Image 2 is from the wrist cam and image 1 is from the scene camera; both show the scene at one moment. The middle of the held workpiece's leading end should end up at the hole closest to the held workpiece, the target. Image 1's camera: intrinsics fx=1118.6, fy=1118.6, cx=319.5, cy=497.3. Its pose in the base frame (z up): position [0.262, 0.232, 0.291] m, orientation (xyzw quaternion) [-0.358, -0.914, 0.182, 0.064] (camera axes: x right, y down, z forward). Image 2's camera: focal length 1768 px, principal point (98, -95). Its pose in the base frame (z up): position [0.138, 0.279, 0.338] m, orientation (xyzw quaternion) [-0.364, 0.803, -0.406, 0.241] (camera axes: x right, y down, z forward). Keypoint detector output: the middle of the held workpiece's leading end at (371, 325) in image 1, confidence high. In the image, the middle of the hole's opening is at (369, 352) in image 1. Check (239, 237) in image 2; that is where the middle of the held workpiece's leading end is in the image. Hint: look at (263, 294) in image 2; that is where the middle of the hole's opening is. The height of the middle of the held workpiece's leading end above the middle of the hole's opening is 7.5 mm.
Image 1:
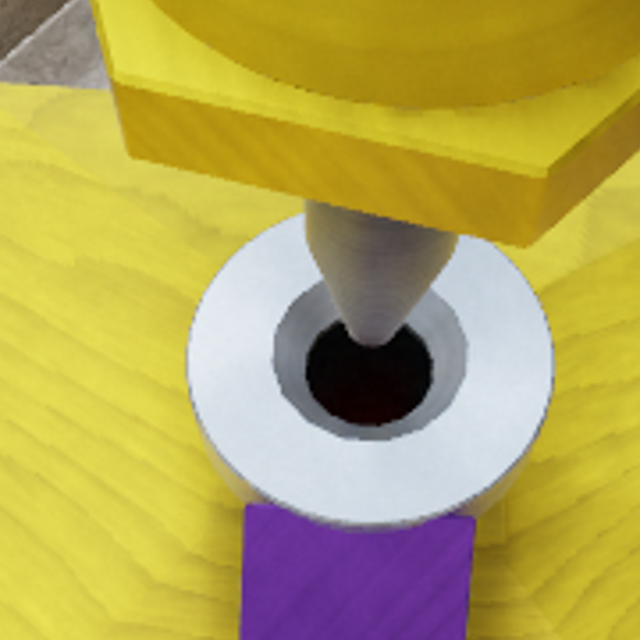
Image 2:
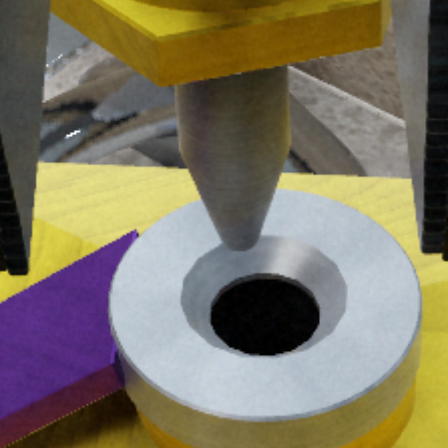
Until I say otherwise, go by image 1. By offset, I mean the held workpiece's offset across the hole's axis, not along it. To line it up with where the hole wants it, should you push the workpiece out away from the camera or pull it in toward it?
Push out
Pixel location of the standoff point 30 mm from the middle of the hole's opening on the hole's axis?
(384, 87)
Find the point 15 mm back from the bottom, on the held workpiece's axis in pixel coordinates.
(384, 197)
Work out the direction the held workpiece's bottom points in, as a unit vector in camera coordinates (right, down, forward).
[-0.01, 0.39, 0.92]
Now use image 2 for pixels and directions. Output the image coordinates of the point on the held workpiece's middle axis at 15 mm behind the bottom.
(233, 117)
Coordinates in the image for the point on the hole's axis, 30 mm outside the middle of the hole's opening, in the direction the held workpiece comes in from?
(250, 49)
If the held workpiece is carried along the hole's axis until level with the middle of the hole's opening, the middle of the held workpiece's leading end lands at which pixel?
(243, 293)
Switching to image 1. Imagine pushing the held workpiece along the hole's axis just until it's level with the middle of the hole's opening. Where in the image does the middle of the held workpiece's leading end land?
(369, 374)
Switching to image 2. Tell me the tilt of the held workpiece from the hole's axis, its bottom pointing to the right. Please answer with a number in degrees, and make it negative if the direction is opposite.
-0.4
